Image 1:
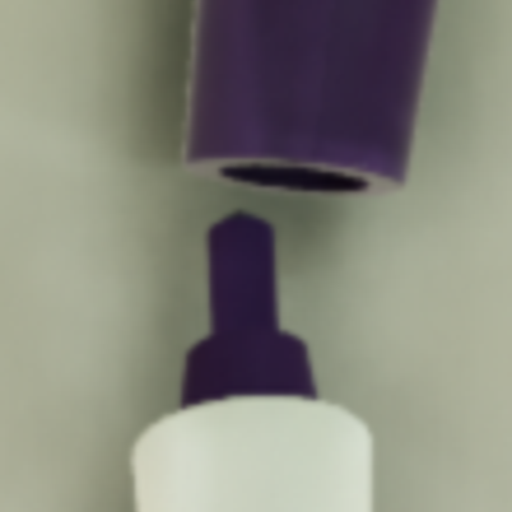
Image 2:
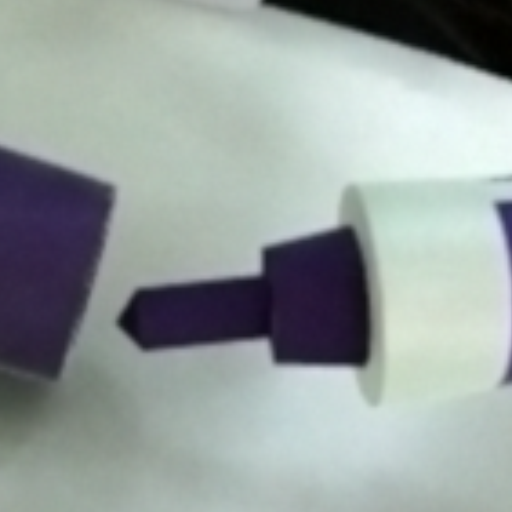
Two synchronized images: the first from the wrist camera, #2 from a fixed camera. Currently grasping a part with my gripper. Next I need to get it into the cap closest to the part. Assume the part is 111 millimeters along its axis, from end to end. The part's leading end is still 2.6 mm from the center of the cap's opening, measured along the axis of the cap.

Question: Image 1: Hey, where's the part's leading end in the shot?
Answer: [239, 209]

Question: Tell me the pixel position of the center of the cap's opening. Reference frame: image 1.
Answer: [293, 178]

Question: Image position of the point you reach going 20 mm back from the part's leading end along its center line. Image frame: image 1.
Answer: [251, 457]

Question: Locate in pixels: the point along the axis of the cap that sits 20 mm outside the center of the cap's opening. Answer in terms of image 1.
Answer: [259, 450]

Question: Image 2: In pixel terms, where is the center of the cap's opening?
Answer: [91, 285]

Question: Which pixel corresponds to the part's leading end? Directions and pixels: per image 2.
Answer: [113, 322]

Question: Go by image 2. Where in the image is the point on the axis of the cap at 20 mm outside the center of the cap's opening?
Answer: [325, 360]

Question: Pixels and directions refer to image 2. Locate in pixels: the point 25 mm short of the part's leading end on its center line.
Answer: [430, 287]

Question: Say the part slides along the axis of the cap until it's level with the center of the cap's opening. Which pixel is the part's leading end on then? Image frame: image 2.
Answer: [81, 312]

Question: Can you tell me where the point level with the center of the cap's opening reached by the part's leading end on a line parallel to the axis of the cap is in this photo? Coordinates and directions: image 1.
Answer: [243, 173]

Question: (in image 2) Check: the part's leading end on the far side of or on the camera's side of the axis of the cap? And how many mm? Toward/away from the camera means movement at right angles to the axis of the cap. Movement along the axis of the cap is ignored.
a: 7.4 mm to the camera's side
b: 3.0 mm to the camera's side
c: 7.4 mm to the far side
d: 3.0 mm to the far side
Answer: b

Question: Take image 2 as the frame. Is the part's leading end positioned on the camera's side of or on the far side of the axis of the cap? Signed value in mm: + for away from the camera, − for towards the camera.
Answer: -3.0

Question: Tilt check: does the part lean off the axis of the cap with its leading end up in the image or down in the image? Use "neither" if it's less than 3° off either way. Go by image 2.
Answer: Down

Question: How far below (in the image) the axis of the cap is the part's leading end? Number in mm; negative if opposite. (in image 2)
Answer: 2.2

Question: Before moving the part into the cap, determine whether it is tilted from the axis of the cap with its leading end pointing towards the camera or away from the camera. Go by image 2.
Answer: Away
